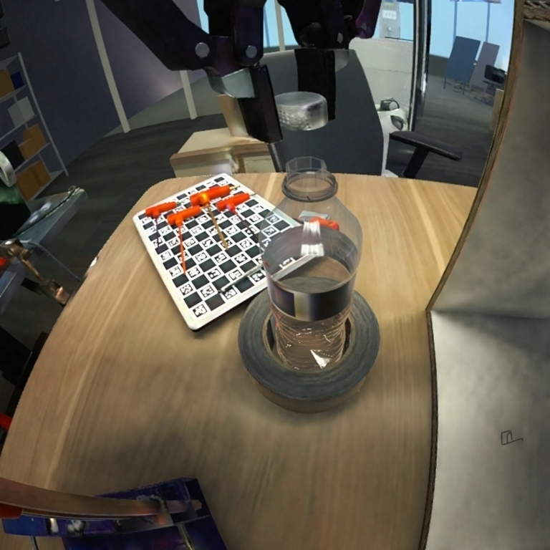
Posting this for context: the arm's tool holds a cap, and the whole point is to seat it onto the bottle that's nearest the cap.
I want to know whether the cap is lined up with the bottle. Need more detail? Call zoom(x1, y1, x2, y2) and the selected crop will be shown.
zoom(250, 90, 390, 230)
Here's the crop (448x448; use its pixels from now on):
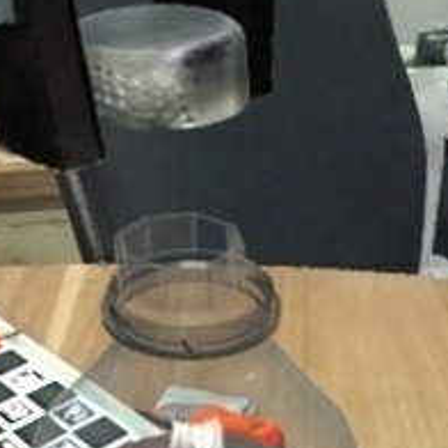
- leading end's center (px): (160, 95)
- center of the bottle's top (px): (177, 239)
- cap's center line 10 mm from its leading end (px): (156, 34)
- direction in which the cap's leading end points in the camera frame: [0.10, 0.60, 0.79]
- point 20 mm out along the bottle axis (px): (172, 122)
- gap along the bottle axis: 23.4 mm
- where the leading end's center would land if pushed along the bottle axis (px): (168, 232)
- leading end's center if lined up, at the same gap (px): (170, 101)

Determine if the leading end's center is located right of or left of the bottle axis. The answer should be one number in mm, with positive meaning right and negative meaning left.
-1.5

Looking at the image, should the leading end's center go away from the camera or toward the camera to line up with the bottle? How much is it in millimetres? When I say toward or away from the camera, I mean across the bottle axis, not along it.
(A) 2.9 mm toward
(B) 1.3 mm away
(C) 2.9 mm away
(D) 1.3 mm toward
A

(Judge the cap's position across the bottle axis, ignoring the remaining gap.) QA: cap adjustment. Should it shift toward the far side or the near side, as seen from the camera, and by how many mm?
Near side, 2.9 mm

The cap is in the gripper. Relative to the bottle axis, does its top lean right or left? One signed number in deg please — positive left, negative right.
0

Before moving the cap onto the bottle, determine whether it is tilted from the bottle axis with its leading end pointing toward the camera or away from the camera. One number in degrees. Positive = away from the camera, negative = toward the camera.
4

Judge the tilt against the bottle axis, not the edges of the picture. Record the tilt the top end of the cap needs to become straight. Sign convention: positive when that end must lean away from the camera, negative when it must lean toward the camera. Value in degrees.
4°
